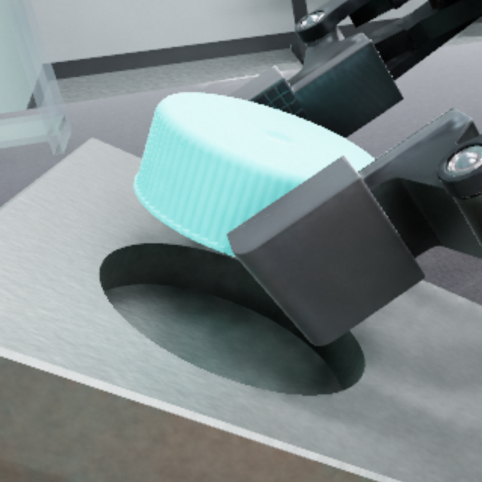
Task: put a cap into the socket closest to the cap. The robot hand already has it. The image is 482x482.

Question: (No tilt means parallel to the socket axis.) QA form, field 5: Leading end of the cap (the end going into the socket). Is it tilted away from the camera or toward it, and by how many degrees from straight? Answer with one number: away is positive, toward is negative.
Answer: 3.6°

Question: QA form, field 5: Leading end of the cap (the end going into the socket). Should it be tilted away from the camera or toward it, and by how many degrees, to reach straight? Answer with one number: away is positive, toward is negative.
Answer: -3.6°

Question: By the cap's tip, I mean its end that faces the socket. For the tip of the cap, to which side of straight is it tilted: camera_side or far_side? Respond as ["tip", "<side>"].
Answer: ["tip", "far_side"]

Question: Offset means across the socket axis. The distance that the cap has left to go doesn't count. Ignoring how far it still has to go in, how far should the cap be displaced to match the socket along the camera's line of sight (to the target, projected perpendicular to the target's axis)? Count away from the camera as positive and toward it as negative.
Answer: -8 mm

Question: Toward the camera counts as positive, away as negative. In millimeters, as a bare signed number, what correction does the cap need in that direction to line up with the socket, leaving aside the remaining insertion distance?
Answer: 8

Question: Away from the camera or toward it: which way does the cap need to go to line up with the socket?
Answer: toward

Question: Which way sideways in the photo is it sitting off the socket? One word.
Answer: left

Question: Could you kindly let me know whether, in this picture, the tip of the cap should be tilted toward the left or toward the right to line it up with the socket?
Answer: The tip should be tilted toward the left.

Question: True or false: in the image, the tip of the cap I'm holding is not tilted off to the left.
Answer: True

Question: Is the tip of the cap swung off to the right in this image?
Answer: Yes.
